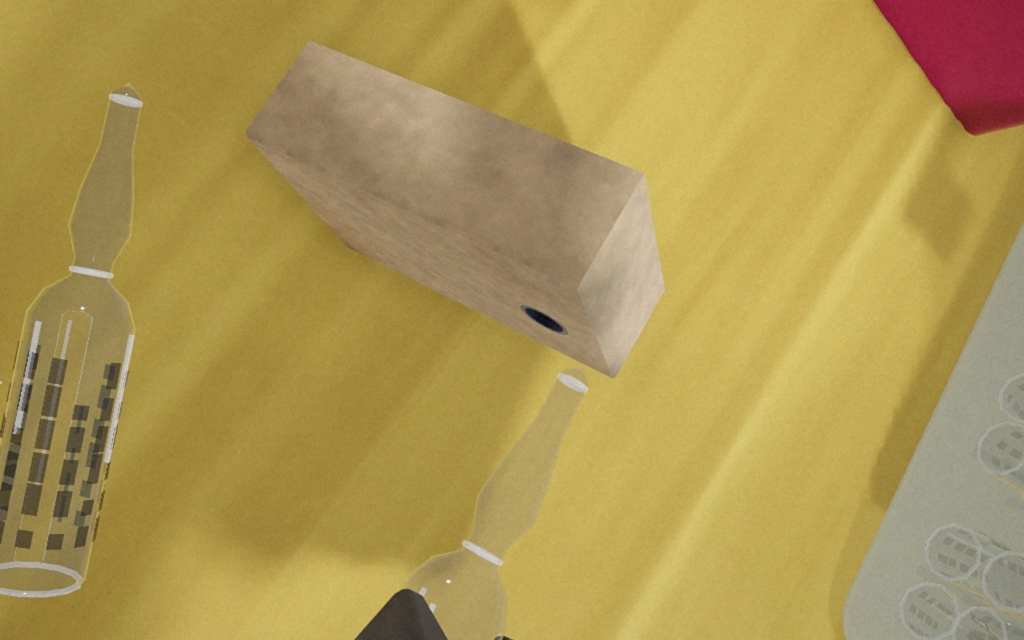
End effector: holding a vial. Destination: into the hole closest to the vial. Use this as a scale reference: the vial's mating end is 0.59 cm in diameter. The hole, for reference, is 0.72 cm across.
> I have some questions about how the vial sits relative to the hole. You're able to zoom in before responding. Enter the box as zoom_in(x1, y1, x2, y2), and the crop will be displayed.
zoom_in(410, 280, 750, 620)
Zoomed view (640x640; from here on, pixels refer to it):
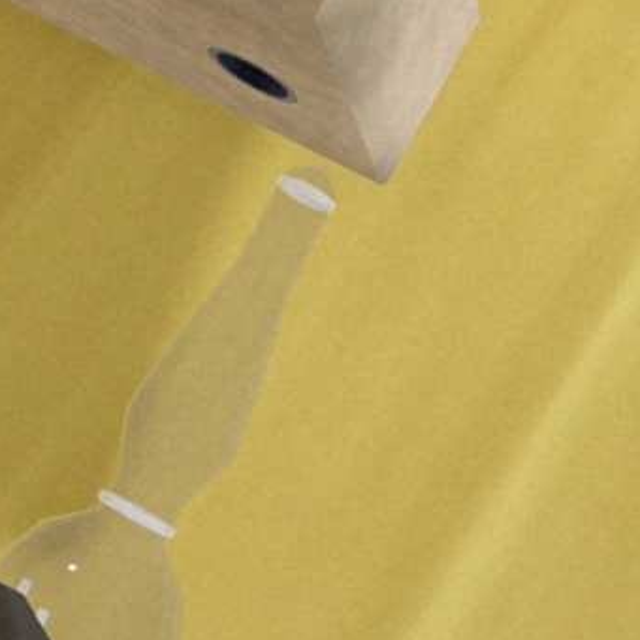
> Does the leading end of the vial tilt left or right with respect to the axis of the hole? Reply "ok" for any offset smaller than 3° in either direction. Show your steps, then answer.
Leading end at (322, 162)
30 mm back along its center line: (149, 490)
If it were straight, that would be at (139, 485)
The difference has a component of 11.7 px right
At about 12.68 px/mm, that's 11.7 / 12.68 = 0.9 mm
Its back end leans asin(0.9 / 30) = 2° that way, so its leading end points left
Answer: ok
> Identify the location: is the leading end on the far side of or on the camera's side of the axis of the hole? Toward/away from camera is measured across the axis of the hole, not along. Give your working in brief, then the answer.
Leading end at (322, 162), hole at (252, 75)
Gap along the axis ≈ 4.2 mm
Pushed straight in, it lands at (347, 119)
Its miss has a component of 9.2 px towards the camera
Scale that way ≈ 2.65 px/mm
Offset = 9.2 / 2.65 = 3.5 mm
Answer: Camera's side
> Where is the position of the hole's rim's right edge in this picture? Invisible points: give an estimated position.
(289, 96)
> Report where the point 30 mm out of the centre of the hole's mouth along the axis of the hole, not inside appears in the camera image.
(71, 383)
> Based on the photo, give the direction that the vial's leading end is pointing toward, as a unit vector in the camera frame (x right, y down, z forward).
[0.47, -0.86, 0.20]
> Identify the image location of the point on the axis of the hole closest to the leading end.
(228, 116)
